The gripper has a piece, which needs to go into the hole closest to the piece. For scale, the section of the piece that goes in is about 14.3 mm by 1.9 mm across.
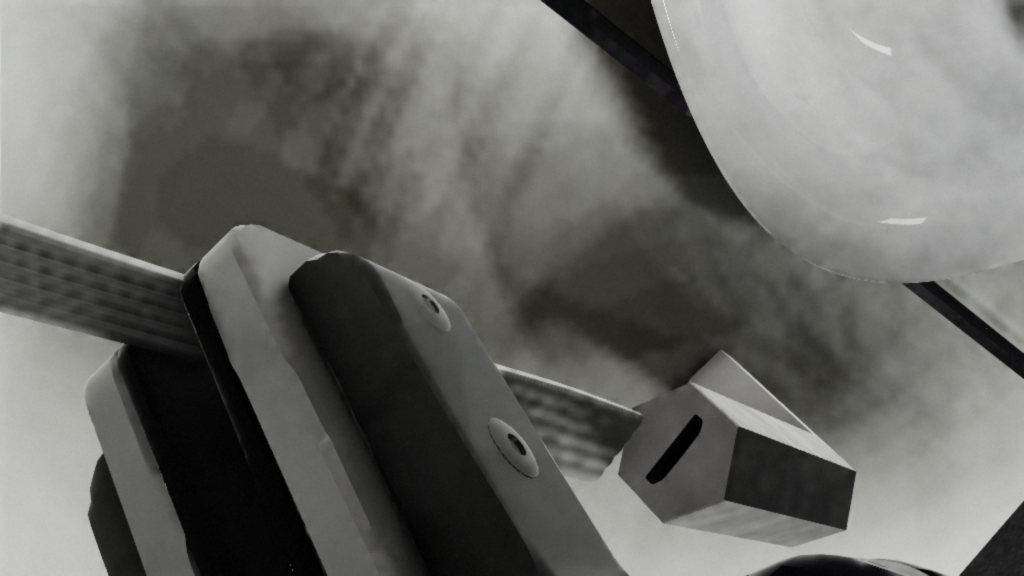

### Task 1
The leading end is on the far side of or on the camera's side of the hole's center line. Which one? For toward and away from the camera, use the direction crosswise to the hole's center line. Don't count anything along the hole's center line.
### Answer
camera's side

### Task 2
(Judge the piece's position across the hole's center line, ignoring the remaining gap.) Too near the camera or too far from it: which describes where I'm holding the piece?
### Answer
Too near the camera.

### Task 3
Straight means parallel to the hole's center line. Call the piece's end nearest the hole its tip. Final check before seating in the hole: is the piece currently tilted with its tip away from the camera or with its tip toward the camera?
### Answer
It is tilted with its tip 10° away from the camera.

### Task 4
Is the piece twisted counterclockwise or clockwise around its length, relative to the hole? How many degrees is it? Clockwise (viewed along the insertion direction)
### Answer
counterclockwise, 3 deg

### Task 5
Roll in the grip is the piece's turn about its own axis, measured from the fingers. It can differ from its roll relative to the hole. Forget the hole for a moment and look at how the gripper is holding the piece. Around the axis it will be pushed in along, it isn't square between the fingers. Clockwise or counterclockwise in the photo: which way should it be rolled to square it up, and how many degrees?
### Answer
clockwise, 14 degrees

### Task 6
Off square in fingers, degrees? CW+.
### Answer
-14°

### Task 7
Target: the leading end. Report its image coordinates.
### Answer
(618, 449)

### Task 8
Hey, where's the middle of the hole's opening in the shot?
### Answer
(675, 451)

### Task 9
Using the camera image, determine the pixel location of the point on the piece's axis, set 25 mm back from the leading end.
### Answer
(553, 428)

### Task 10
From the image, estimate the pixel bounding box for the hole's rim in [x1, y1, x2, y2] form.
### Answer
[646, 415, 702, 483]

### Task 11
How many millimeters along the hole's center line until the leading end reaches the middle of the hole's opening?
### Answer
21 mm

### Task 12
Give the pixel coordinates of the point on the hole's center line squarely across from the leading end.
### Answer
(614, 432)

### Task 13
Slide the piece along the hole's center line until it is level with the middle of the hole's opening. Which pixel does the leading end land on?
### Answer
(679, 466)
